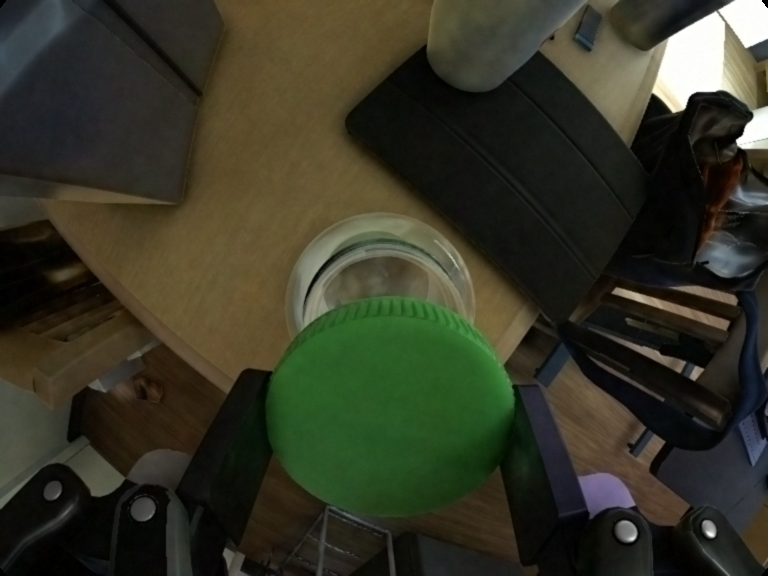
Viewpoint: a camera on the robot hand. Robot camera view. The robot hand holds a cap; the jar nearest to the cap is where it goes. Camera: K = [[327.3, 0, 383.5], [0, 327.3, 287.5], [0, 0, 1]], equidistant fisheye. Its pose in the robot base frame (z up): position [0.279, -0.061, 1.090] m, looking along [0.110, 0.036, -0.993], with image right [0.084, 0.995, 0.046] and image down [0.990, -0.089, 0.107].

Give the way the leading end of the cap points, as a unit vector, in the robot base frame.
[-0.08, 0.08, -0.99]

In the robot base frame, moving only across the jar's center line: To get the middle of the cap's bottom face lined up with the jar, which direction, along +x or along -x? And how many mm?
-x, 15.9 mm

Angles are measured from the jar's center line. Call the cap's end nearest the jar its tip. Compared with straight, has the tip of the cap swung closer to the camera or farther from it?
closer

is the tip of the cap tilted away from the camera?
no

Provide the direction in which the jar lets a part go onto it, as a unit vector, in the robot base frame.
[0.00, 0.00, -1.00]

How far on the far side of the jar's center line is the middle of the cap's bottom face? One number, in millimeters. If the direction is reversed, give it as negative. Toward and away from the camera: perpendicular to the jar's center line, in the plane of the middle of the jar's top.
15.8

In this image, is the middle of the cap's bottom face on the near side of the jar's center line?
no

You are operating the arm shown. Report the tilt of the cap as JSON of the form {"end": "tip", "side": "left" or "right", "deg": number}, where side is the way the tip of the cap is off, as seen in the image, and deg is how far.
{"end": "tip", "side": "right", "deg": 5}
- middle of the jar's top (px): (386, 336)
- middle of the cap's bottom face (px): (389, 411)
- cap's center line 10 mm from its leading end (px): (389, 434)
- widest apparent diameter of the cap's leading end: 229 px
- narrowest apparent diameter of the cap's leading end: 193 px
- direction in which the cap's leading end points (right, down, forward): [0.02, -0.20, 0.98]
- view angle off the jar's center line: 15 degrees

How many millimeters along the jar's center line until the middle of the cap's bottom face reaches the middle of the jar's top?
Unclear when looking along the axis: about 8 to 19 mm. A look from the side would settle it.
